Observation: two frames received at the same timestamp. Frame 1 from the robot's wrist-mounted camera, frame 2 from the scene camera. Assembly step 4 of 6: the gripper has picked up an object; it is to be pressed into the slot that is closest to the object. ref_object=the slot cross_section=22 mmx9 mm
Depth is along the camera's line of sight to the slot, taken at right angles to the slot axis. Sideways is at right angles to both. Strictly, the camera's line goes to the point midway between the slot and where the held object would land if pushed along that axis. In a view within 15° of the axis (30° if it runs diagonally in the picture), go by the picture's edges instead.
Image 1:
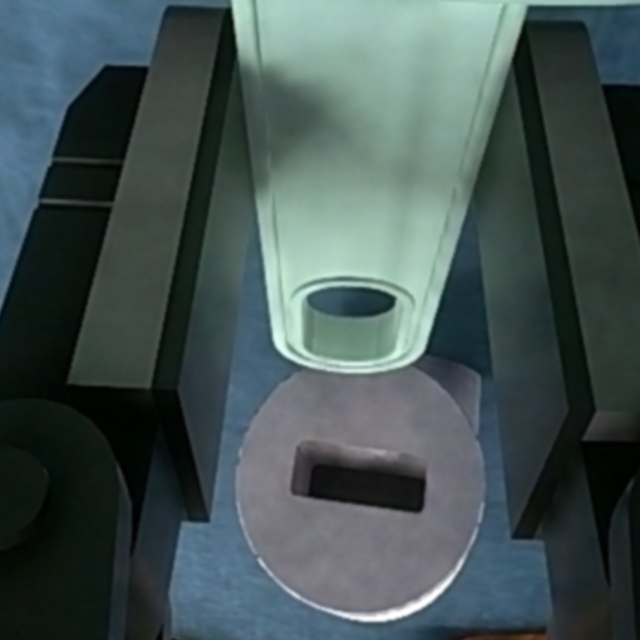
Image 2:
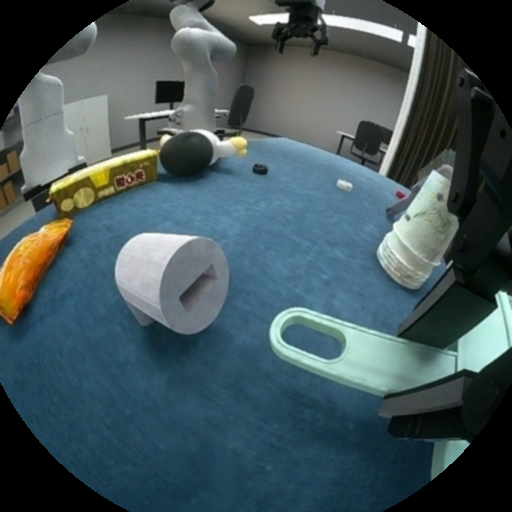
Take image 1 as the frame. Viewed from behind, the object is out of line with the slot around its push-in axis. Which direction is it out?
Counterclockwise
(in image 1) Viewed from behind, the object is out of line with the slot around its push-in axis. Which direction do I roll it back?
Clockwise
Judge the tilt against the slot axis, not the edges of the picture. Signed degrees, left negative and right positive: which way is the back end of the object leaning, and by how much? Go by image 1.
+6°
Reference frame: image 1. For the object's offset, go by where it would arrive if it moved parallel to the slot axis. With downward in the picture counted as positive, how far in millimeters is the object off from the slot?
-12.6 mm
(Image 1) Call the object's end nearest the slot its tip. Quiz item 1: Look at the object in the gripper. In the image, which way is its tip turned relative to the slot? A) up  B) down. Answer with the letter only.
B
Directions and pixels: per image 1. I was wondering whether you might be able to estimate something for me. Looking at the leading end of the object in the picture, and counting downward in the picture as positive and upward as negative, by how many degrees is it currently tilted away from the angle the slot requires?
+7°
